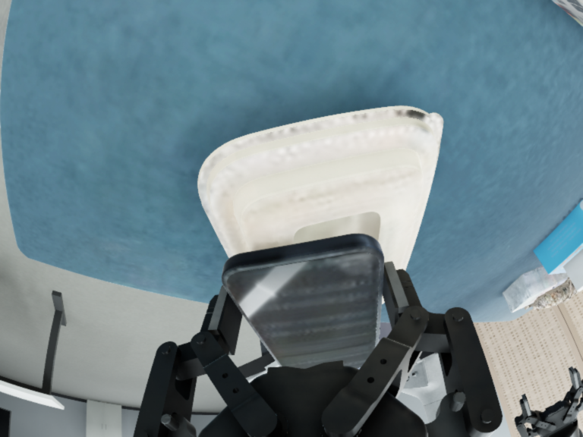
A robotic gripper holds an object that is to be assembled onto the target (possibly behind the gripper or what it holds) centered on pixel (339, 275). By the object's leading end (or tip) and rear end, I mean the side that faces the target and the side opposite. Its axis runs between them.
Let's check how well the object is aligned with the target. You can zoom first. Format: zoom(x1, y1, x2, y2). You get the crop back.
zoom(160, 77, 520, 437)
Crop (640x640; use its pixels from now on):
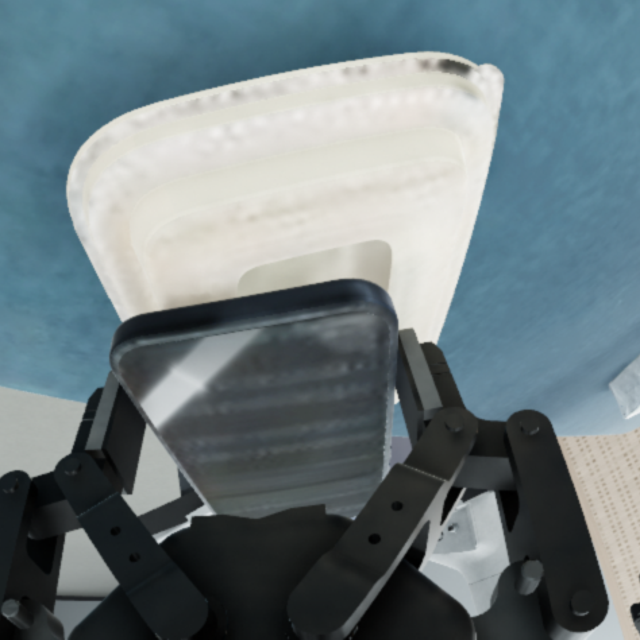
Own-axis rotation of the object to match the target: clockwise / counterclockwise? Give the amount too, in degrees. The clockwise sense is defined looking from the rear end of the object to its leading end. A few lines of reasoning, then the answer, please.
Across its leading end, its midline runs from (180, 449) to (386, 421)
Matched to the target, that would run from (179, 447) to (386, 424)
So it's rolled about 3° counterclockwise
Answer: 3° clockwise
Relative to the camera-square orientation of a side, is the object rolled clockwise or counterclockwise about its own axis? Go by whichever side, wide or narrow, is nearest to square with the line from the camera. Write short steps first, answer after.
Across its leading end, its midline runs from (180, 449) to (386, 421)
Square to the camera, that would run from (178, 445) to (385, 426)
So it's rolled about 5° counterclockwise
Answer: counterclockwise
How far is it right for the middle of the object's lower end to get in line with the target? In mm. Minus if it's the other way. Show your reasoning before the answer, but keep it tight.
Leading end at (282, 438), target at (318, 353)
Gap along the axis ≈ 17.3 mm
Pushed straight on, it lands at (273, 400)
Its miss has a component of 54.9 px left
Scale that way ≈ 2.58 px/mm
Offset = 54.9 / 2.58 = 21.3 mm
Answer: +21.3
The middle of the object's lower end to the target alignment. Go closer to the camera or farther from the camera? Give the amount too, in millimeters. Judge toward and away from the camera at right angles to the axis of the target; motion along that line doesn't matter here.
30.2 mm closer
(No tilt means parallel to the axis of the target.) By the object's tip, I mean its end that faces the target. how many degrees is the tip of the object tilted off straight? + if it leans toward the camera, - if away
-8°
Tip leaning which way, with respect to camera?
Away from the camera.
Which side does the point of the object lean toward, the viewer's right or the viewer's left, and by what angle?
The viewer's right, 7°
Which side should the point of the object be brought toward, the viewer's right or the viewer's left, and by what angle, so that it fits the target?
The viewer's left, 7°
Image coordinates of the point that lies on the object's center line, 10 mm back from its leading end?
(284, 460)
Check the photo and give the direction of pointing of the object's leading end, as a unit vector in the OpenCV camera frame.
[-0.02, -0.66, 0.75]
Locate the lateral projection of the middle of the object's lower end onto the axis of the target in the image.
(330, 395)
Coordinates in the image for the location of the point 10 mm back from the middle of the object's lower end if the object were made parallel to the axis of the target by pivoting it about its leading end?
(287, 461)
